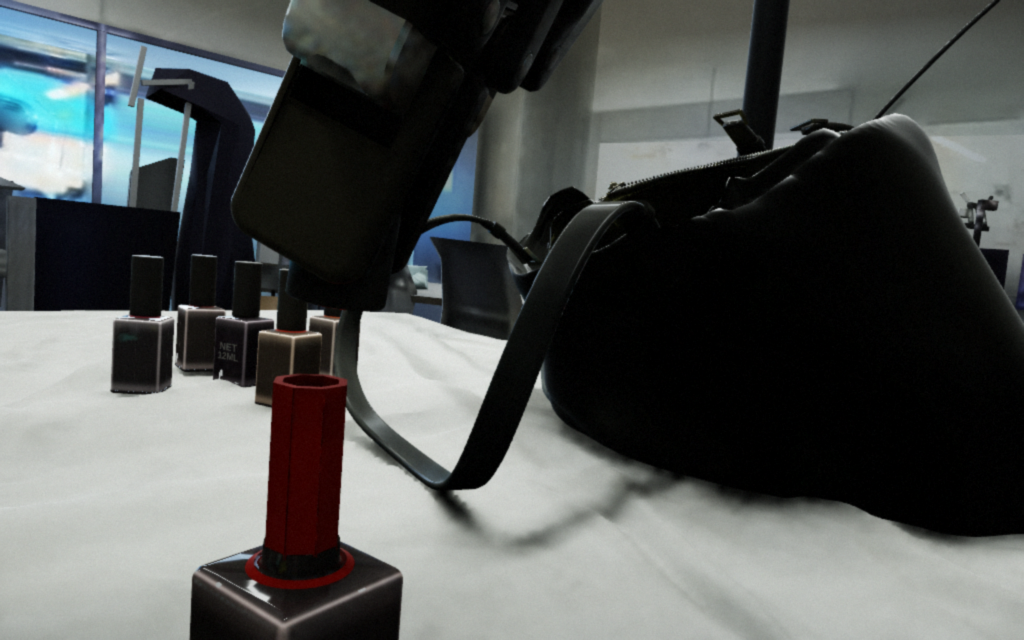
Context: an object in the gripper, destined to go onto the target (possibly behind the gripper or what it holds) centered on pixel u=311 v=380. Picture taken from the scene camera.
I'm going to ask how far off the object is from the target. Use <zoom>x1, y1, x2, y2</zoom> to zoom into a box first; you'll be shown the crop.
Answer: <zoom>220, 220, 430, 430</zoom>
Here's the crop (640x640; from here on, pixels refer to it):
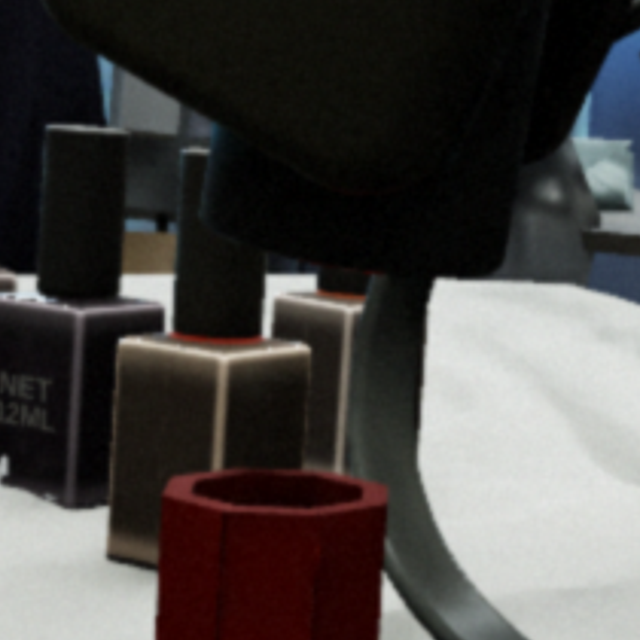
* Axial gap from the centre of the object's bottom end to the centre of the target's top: 13.9 mm
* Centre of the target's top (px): [277, 489]
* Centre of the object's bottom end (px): [353, 242]
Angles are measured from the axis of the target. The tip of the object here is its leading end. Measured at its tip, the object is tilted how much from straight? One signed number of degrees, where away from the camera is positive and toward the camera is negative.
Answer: +6°
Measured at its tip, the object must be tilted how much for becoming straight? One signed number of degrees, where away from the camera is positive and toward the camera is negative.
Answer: -6°
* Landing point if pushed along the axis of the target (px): [337, 484]
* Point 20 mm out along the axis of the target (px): [301, 130]
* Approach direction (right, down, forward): [-0.09, 0.99, 0.09]
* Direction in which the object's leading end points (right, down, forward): [-0.20, 0.96, 0.17]
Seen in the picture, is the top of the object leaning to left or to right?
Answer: right
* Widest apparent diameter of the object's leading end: 307 px
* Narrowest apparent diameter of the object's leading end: 56 px
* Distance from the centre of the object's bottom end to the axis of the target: 3.9 mm
